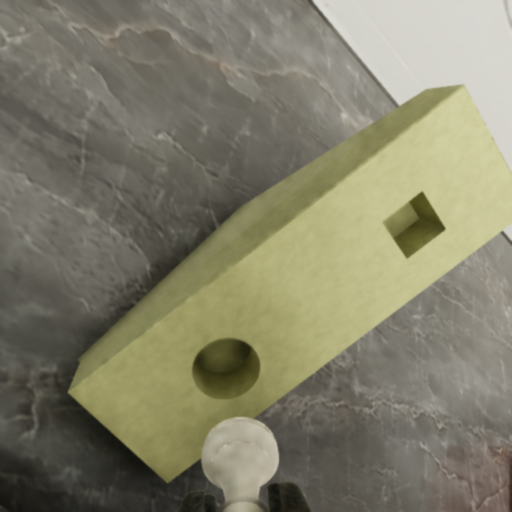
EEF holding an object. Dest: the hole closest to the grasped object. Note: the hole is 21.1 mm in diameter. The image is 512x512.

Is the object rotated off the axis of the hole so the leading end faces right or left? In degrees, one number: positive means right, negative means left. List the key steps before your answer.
Leading end at (239, 446)
10 mm back along its center line: (240, 476)
If it were straight, that would be at (245, 476)
The difference has a component of 4.3 px left
At about 4.54 px/mm, that's 4.3 / 4.54 = 0.9 mm
Its tail end leans asin(0.9 / 10) = 5° that way, so its leading end points right
So: +5
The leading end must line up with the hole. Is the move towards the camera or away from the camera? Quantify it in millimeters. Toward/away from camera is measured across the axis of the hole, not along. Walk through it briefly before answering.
Leading end at (239, 446), hole at (226, 369)
Gap along the axis ≈ 34.0 mm
Pushed straight in, it lands at (226, 375)
Its miss has a component of 5.7 px away from the camera
Scale that way ≈ 2.86 px/mm
Offset = 5.7 / 2.86 = 2.0 mm
So: towards, 2.0 mm
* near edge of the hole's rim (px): (220, 338)
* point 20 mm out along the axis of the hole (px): (233, 406)
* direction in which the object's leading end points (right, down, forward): [-0.06, -0.28, 0.96]
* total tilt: 6°
